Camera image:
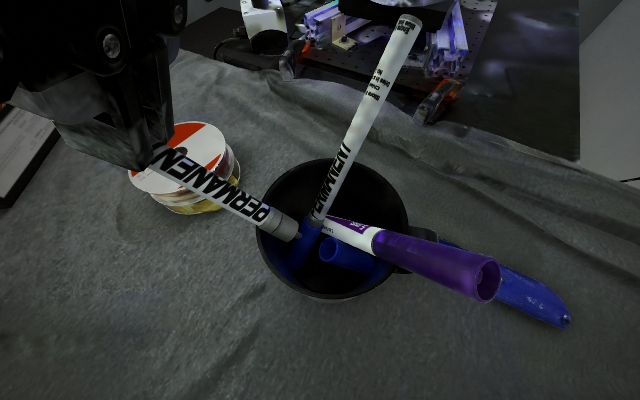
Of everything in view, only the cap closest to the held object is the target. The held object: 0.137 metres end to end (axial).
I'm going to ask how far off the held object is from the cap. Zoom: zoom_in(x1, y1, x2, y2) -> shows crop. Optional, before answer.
zoom_in(230, 120, 390, 280)
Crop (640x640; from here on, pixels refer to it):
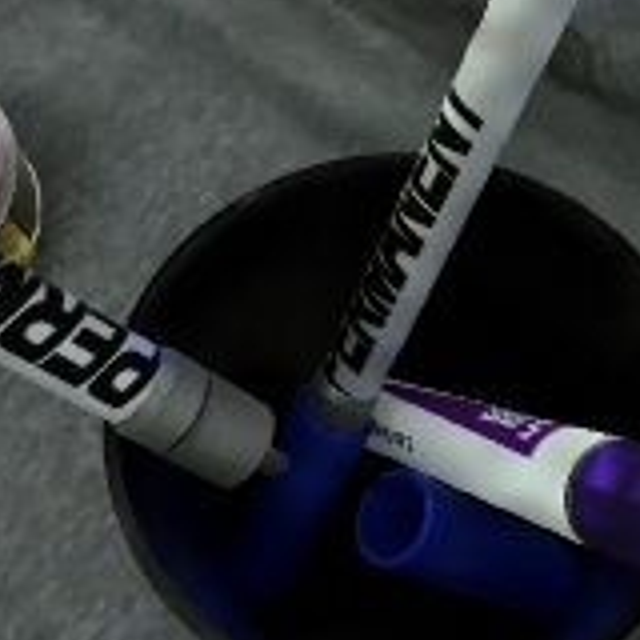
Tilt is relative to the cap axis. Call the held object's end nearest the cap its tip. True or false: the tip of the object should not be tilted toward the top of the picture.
False
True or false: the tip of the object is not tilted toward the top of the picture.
True
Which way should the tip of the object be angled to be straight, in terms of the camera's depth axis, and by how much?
Away from the camera, 4°
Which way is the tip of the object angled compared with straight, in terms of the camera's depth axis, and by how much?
Toward the camera, 4°
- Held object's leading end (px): x=283, y=468
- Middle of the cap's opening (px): x=391, y=516
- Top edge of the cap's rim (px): x=406, y=475
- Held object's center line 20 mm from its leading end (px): x=174, y=406
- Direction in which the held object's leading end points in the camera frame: [0.68, 0.51, 0.53]
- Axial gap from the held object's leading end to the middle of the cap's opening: 26.1 mm
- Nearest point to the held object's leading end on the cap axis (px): x=276, y=470
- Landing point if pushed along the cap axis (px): x=399, y=514
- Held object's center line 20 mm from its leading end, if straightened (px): x=171, y=423
